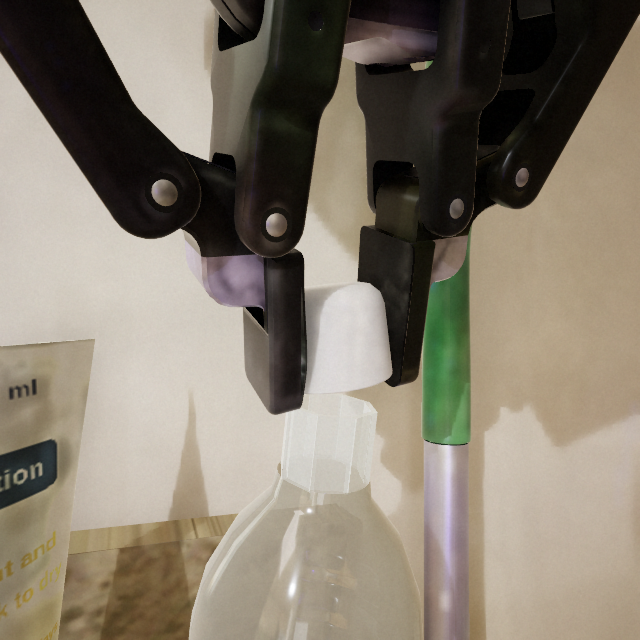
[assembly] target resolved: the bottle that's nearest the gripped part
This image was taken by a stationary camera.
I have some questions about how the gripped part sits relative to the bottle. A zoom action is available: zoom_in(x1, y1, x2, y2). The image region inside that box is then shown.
zoom_in(230, 280, 420, 470)
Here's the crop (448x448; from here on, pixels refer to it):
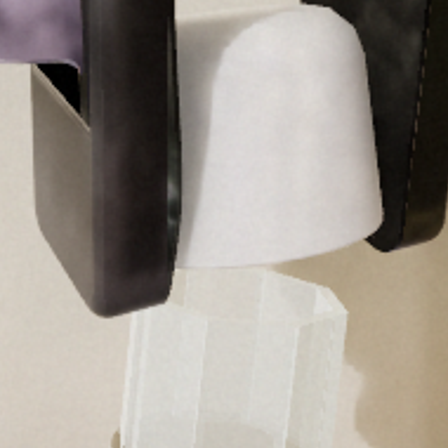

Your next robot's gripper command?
Tilt the gripped part's top 12° to the right and 3° away from the viewer, pivoting on its lower end. Then guide it straight on.

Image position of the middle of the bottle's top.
(239, 292)

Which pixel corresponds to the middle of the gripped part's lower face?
(247, 230)

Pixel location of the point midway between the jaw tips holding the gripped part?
(241, 241)

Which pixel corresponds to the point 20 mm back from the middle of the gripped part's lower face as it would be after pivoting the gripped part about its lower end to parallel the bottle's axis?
(268, 44)

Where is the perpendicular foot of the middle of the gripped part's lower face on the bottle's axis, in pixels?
(246, 231)

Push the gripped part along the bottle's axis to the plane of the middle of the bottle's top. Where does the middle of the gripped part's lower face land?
(240, 290)

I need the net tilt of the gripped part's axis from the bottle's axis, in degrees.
13°
